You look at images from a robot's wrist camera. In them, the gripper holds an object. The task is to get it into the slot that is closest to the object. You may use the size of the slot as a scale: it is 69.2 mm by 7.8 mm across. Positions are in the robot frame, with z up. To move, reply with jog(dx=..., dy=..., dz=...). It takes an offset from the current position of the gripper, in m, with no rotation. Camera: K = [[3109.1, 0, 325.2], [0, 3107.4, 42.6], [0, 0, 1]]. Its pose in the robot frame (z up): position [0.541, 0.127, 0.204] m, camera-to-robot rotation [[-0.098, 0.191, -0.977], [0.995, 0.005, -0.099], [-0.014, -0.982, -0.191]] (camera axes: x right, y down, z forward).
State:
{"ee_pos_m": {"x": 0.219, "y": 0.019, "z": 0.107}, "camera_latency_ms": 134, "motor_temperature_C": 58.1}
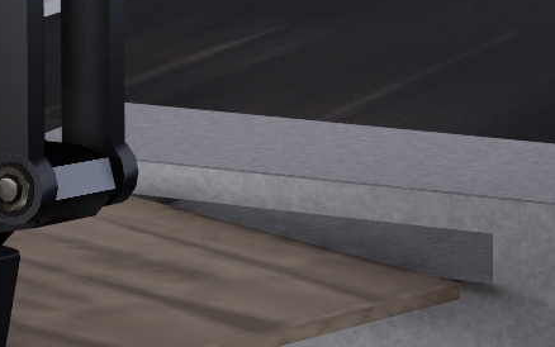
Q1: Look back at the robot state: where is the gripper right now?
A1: {"x": 0.219, "y": 0.019, "z": 0.107}
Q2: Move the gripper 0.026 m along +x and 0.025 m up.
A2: jog(dx=0.026, dy=0.000, dz=0.025)
